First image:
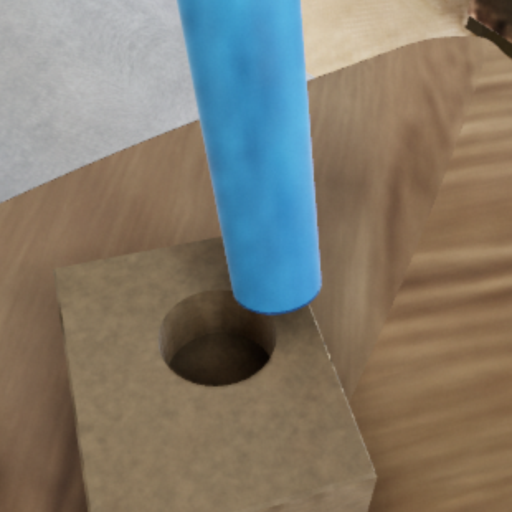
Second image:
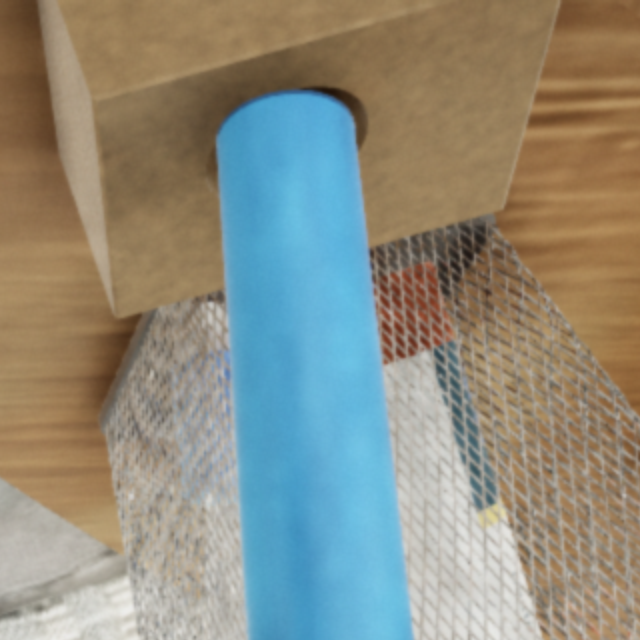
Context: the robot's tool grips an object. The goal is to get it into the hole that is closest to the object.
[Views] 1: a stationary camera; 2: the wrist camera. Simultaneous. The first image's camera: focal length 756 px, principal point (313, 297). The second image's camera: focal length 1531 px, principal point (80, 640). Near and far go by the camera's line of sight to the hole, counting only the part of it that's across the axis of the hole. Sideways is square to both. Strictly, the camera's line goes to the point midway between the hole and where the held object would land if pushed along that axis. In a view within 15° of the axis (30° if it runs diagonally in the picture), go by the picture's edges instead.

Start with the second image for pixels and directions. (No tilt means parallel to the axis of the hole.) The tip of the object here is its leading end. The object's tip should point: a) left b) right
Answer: a

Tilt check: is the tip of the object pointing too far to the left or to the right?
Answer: right

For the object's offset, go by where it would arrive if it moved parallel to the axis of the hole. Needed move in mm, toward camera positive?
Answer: -13.2 mm
